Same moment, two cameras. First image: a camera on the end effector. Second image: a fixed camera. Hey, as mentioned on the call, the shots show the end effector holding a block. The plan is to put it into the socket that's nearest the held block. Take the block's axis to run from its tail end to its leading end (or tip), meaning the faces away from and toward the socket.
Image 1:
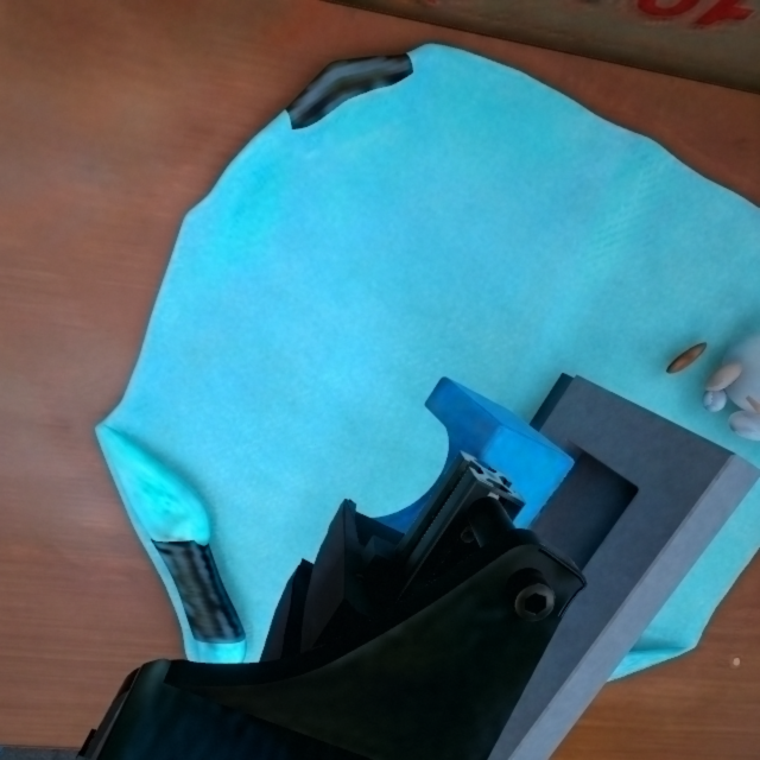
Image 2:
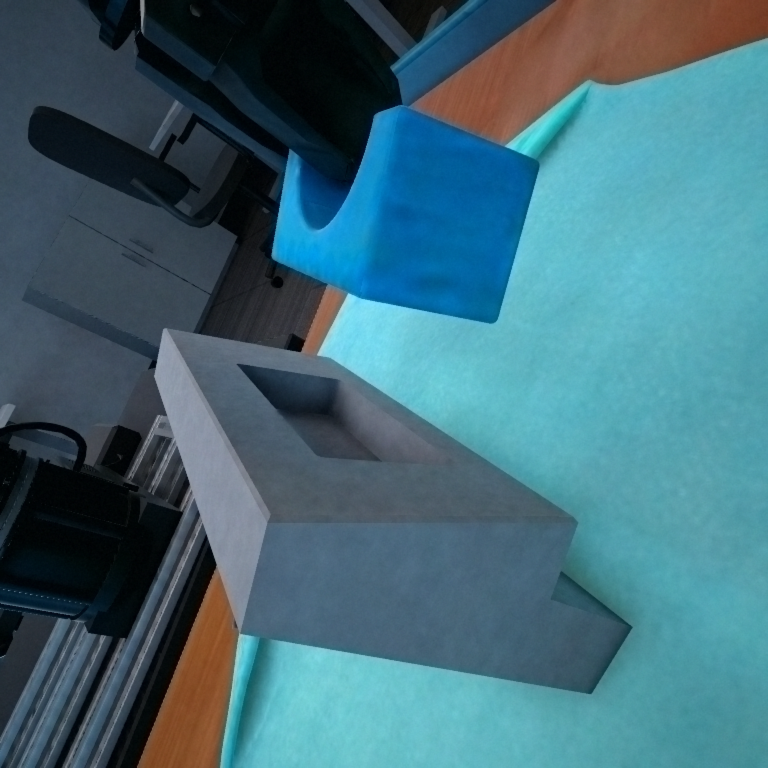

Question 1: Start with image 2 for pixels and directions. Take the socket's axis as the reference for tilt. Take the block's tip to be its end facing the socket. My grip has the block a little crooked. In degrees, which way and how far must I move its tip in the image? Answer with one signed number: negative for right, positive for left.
2.0°

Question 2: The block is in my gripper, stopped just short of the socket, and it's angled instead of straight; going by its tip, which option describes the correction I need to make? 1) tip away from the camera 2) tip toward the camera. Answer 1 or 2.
2

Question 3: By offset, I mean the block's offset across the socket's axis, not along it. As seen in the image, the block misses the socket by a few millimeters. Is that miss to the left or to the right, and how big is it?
To the right, 0.6 mm
